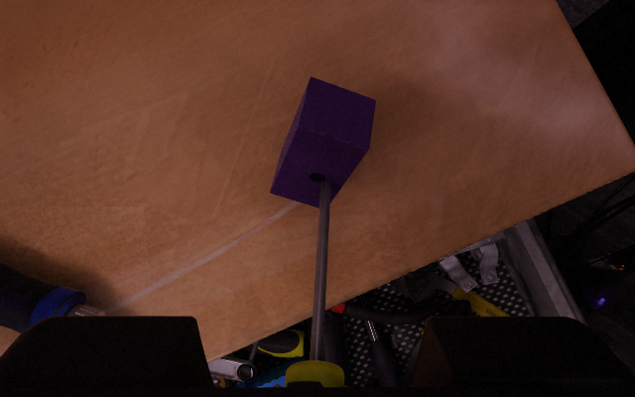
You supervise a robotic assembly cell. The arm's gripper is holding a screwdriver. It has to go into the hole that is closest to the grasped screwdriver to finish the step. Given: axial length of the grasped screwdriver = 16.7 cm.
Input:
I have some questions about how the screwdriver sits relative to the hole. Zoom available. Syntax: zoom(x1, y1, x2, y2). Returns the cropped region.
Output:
zoom(260, 160, 360, 260)
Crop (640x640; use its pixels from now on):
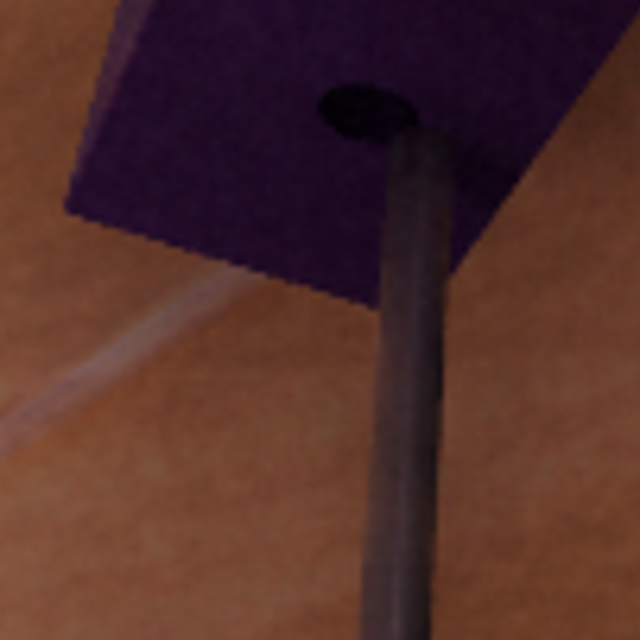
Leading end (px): (421, 138)
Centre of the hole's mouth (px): (369, 114)
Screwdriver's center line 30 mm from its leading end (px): (404, 520)
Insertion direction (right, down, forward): [0.17, -0.84, 0.51]
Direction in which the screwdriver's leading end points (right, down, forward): [0.05, -0.85, 0.53]
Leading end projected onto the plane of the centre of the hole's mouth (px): (425, 120)
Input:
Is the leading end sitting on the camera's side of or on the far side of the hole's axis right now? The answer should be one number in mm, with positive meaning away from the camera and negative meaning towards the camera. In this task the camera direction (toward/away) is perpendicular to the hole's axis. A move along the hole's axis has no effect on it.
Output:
-0.7
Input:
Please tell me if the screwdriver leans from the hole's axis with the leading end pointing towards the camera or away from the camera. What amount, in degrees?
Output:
Away, 1°
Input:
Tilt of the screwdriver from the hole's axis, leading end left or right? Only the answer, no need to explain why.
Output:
Left
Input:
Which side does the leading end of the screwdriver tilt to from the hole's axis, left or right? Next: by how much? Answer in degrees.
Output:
Left, 7°
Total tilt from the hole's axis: 7°
